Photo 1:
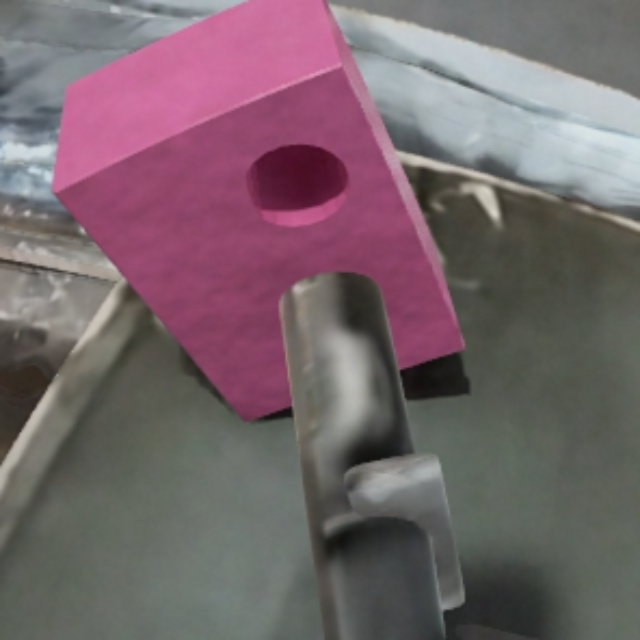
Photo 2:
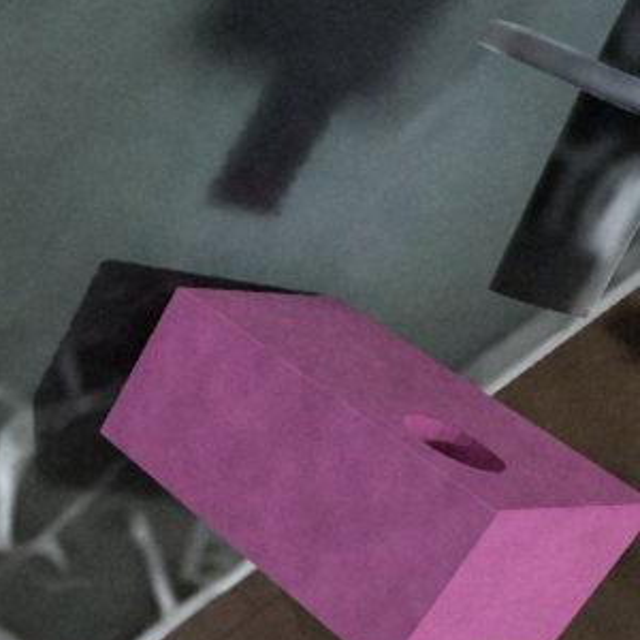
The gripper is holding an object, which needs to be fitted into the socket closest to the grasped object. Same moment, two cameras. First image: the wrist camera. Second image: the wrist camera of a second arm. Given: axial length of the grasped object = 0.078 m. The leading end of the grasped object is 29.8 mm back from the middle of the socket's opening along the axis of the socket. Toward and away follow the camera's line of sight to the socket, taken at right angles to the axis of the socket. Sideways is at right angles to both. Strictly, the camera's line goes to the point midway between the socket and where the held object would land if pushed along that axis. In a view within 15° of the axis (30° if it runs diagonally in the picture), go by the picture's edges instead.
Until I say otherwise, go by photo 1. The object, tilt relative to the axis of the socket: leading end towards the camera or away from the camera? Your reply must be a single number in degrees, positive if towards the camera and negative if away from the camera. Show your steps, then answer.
If it were straight, the object would be seen about 45° from end-on
It's seen about 55° from end-on
Its back end leans 55 - 45 = 10° away from the camera, so its leading end points towards the camera
Answer: 10

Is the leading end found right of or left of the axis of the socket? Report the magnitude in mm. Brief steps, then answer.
Leading end at [330, 300], socket at [296, 186]
Gap along the axis ≈ 29.8 mm
Pushed straight in, it lands at [308, 185]
Its miss has a component of 11.9 px right
Scale that way ≈ 5.75 px/mm
Offset = 11.9 / 5.75 = 2.1 mm
Answer: 2.1 mm right

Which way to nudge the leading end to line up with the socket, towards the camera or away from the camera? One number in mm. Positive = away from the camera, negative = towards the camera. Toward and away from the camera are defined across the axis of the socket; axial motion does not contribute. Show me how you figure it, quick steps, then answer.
Photo 1: leading end at [330, 300], socket at [296, 186]
Photo 2: leading end at [536, 303], socket at [454, 443]
Let g be the gap along the axis, d the offset away from photo 1's camera, and s the offset to the right in photo 1
s ≈ 2.1 mm
In photo 1 it looks 18.3 mm out along the axis: 0.61 g + 0.79 d - 0.01 s = 18.3
In photo 2 it looks 28.1 mm out along the axis: 0.96 g + 0.19 d - 0.23 s = 28.1
Solving: g = 29.7 mm, d = 0.2 mm
Answer: -0.2

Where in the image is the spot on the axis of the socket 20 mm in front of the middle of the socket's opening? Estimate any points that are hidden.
[309, 259]

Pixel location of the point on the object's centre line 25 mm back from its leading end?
[354, 442]

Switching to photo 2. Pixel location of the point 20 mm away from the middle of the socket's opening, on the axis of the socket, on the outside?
[515, 353]

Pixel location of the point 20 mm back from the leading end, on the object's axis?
[588, 197]

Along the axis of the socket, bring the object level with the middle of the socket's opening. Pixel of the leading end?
[444, 440]

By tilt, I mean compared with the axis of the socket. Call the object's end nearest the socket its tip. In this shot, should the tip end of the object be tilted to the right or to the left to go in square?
It should be tilted to the left.
